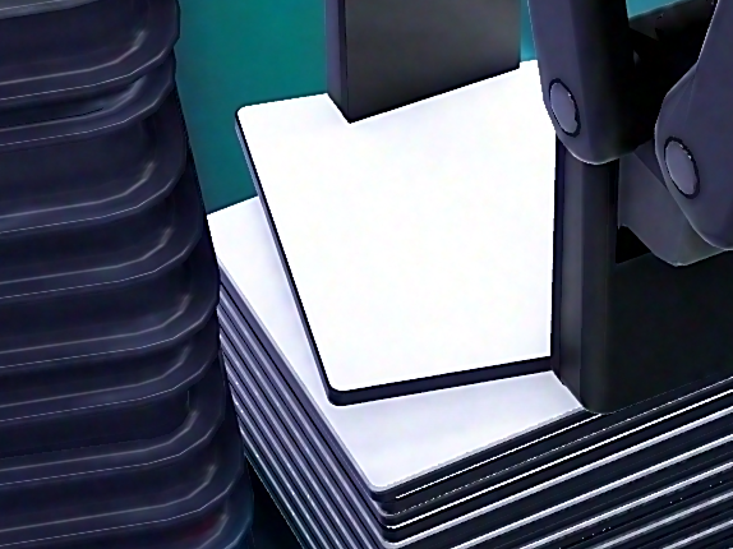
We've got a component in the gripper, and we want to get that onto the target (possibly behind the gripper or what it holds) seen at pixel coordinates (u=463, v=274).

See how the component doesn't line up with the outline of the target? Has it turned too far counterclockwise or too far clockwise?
clockwise
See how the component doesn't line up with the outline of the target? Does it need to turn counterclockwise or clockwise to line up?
counterclockwise
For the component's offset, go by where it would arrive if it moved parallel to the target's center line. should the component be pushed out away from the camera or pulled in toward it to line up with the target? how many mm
pulled in toward the camera, 3.2 mm
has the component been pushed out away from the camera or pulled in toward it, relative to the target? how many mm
pushed out away from the camera, 3.2 mm
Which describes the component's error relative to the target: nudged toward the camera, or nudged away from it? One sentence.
It's nudged away from the camera.
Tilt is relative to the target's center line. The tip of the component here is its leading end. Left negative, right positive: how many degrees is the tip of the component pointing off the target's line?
-5°
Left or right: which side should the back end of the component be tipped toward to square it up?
Left
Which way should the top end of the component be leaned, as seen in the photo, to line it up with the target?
Left
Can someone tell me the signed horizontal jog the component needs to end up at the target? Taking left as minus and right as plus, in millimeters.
-2.3 mm
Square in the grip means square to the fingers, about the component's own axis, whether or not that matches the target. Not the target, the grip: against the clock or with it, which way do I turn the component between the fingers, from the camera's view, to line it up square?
against
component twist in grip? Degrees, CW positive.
+13°
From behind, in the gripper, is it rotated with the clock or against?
with
